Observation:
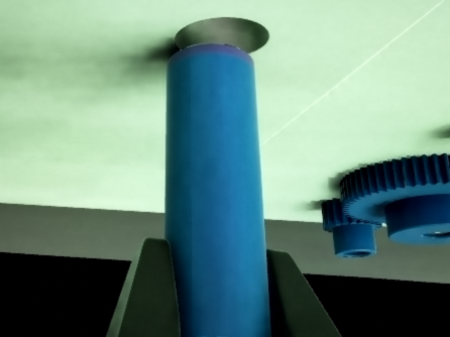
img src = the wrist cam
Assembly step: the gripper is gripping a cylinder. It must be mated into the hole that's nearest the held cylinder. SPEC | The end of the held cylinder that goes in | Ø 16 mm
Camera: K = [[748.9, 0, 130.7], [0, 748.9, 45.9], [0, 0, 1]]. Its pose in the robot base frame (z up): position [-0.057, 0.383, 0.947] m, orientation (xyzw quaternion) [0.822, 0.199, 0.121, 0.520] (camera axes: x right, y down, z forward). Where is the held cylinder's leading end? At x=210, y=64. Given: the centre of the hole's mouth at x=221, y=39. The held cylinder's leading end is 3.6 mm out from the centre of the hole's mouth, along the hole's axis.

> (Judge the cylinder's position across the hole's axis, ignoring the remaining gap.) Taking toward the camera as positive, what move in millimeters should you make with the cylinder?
3 mm
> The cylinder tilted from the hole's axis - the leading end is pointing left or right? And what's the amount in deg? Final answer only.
Right, 1°
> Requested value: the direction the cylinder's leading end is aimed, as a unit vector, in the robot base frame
[0.08, -0.09, -0.99]
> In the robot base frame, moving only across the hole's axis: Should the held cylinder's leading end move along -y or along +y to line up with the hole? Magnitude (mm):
+y, 4 mm
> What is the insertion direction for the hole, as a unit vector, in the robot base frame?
[0.00, 0.00, -1.00]
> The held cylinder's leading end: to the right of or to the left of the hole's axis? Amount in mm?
Left, 2 mm
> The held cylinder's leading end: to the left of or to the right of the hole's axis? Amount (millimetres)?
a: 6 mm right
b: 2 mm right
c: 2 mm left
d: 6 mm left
c
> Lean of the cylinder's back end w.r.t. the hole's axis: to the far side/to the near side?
Near side
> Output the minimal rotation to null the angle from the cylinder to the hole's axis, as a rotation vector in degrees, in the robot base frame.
[5, 4, 0]
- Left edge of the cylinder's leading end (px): x=166, y=66
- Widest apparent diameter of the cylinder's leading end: 88 px
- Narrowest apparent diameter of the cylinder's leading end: 45 px
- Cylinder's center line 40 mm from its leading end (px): x=215, y=287
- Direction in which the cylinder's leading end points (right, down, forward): [0.04, -0.85, 0.53]
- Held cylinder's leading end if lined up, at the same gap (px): x=222, y=57
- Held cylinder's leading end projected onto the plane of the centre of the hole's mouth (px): x=209, y=47
